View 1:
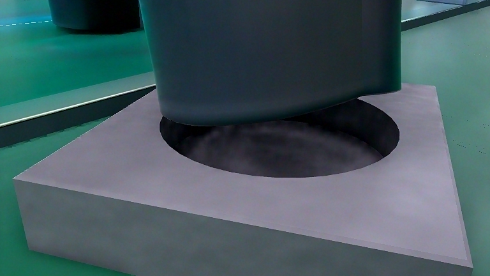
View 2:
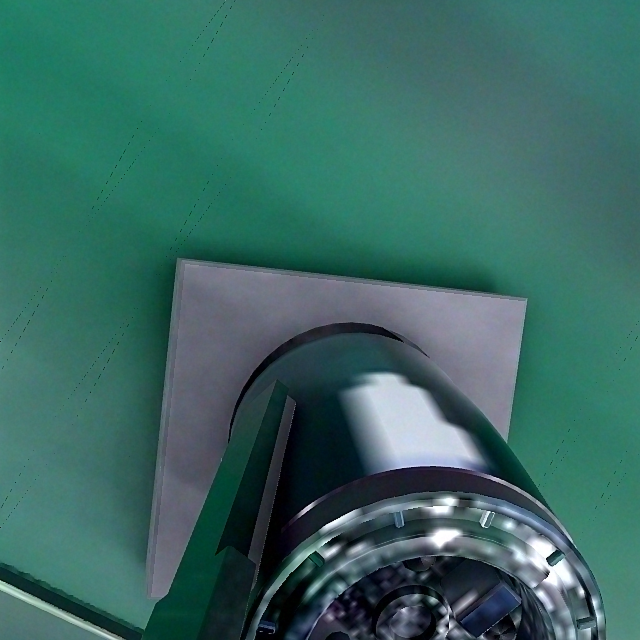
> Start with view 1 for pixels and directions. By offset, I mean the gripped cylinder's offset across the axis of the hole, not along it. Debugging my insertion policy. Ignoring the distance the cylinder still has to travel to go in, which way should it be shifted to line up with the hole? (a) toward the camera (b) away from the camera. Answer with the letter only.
a
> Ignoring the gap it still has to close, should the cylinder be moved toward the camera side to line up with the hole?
Yes
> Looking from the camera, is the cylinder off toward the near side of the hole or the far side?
Far side
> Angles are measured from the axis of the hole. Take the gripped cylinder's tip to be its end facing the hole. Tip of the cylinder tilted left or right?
Right
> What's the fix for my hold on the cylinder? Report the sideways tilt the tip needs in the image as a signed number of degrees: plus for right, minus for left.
-8°
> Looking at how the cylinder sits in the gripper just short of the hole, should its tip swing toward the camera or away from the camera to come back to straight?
Its tip should swing 9° away from the camera.
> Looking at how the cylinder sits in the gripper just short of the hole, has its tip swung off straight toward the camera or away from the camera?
Its tip has swung 9° toward the camera.
